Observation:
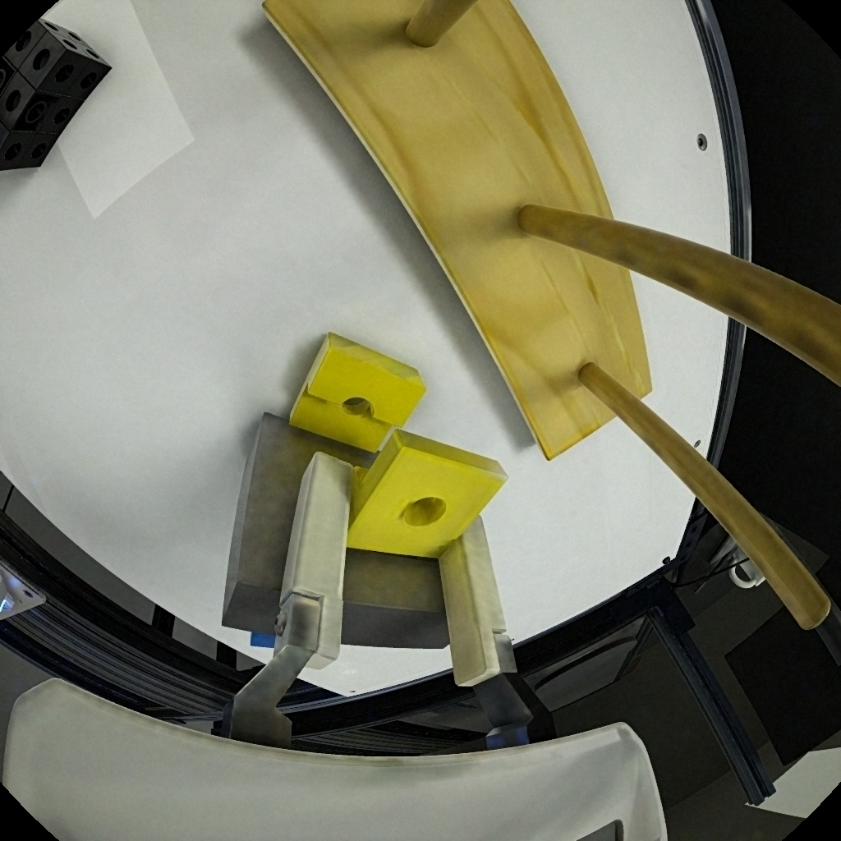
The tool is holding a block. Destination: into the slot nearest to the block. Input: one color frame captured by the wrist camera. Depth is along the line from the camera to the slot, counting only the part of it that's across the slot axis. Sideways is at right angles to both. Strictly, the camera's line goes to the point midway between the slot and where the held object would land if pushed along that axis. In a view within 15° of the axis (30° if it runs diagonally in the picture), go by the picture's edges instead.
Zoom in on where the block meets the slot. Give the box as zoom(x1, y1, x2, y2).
zoom(230, 370, 470, 610)
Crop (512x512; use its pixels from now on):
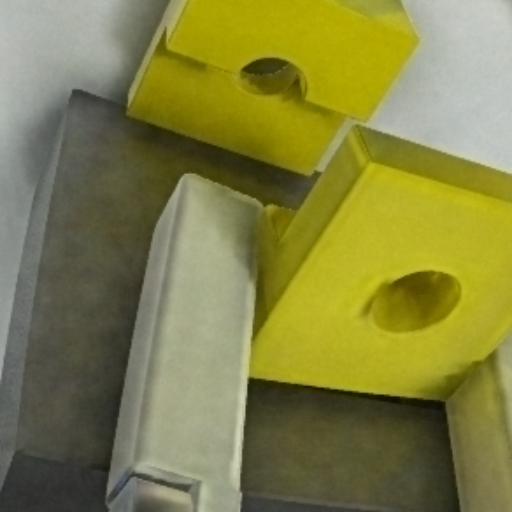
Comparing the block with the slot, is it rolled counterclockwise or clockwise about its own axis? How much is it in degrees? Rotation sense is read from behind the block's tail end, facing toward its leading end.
Counterclockwise, 5°
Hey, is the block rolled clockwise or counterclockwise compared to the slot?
Counterclockwise
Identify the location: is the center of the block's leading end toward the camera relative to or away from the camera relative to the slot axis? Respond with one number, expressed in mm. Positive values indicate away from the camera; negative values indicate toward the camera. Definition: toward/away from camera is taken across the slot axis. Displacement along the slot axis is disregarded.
-4.3
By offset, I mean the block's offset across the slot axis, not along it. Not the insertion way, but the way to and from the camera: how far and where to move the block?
4.3 mm farther from the camera
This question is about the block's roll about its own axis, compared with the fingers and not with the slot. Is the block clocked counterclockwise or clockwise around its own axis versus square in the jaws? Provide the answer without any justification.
Counterclockwise
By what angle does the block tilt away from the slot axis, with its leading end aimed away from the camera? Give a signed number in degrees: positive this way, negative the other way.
-2
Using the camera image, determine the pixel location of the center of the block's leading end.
x=334, y=351
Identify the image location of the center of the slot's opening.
x=331, y=353
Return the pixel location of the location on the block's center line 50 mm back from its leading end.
x=471, y=165
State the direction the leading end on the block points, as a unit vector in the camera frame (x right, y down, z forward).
[-0.51, 0.78, 0.37]
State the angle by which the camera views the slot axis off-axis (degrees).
50°
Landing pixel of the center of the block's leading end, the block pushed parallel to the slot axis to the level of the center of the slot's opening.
x=324, y=364
